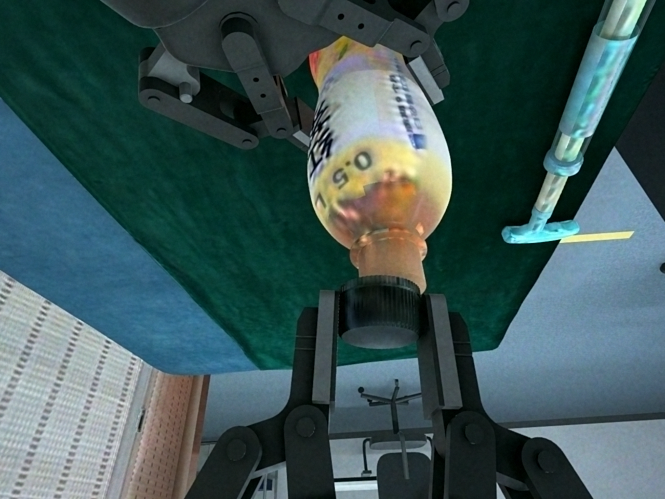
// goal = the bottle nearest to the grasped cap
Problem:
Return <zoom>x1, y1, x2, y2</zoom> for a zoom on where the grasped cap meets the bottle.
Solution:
<zoom>270, 210, 460, 400</zoom>
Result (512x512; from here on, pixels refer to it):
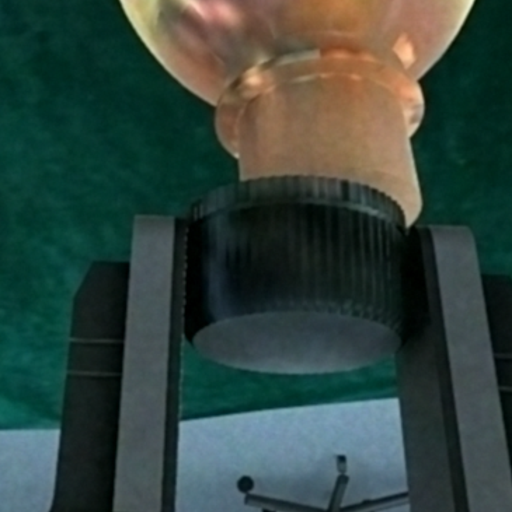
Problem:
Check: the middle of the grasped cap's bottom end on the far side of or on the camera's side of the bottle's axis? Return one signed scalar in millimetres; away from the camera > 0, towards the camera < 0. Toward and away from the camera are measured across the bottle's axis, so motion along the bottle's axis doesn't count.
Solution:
-4
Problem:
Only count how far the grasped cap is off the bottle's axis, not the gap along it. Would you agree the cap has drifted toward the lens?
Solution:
Yes
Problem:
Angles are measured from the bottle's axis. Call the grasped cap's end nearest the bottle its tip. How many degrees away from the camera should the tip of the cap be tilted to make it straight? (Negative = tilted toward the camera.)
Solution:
4°
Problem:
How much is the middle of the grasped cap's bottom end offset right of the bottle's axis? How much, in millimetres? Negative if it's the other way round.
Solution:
-5
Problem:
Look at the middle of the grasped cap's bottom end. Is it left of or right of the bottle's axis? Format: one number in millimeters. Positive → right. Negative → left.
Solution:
-5
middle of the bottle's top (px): [332, 214]
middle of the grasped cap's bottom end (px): [292, 222]
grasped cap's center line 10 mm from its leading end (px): [294, 292]
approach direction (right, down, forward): [-0.03, -0.82, 0.57]
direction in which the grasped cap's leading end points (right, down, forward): [0.04, -0.87, 0.50]
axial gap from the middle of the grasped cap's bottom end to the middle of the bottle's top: 3 mm
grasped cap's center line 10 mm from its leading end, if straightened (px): [300, 290]
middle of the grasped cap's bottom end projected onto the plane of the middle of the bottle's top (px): [291, 206]
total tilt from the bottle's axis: 6°
